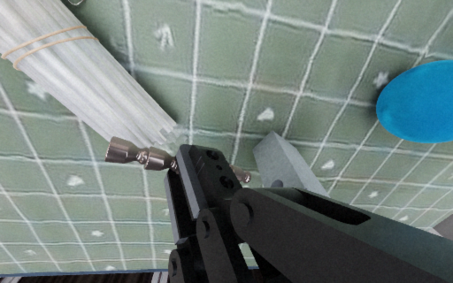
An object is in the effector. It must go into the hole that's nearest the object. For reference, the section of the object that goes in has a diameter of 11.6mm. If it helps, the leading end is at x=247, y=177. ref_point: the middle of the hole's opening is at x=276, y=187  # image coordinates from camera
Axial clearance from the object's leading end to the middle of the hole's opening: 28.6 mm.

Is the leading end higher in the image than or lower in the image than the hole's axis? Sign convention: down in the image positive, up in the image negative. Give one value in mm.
3.8

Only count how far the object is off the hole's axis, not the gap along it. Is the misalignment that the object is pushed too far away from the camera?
No

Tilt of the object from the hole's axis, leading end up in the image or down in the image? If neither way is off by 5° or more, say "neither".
Up

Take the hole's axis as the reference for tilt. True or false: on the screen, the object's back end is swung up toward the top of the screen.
False

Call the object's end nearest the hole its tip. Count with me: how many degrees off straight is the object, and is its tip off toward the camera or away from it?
6.5 degrees, away from the camera.

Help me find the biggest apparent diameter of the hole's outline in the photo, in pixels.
16 px

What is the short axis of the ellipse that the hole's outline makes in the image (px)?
12 px

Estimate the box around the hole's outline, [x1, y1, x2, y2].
[270, 179, 283, 195]

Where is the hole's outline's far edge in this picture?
x=271, y=184

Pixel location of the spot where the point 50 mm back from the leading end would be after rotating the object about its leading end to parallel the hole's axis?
x=181, y=140

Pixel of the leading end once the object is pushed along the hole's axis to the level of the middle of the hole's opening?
x=276, y=192

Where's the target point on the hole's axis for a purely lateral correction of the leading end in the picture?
x=248, y=171
